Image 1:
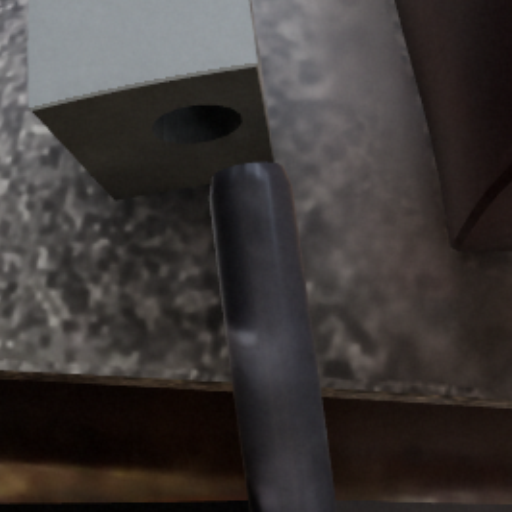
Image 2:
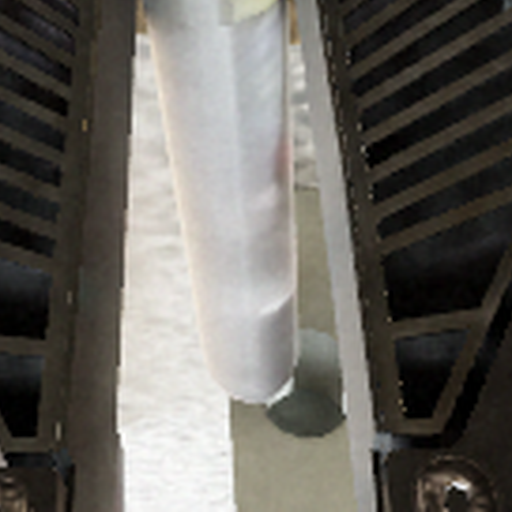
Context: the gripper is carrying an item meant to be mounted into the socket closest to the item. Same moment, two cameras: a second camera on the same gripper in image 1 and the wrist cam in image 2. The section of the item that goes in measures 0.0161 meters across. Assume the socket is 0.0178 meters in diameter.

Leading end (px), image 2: (251, 359)
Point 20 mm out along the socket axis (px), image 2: (303, 336)
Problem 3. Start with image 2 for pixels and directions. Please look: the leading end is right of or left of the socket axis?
Left
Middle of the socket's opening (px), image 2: (305, 381)
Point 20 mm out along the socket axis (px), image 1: (207, 219)
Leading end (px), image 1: (248, 172)
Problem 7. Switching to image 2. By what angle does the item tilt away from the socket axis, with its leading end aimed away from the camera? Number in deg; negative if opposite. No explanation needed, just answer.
-4
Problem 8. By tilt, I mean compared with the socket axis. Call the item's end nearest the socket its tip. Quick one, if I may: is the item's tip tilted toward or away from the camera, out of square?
Toward
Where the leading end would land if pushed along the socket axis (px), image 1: (241, 118)
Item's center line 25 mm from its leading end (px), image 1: (264, 299)
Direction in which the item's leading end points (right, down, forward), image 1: [-0.13, -0.99, -0.08]
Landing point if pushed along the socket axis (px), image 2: (254, 384)
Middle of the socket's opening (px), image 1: (196, 125)
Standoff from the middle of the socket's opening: 11.9 mm
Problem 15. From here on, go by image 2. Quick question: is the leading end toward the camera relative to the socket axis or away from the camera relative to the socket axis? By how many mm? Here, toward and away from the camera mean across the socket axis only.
Toward, 0.2 mm
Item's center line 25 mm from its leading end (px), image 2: (244, 285)
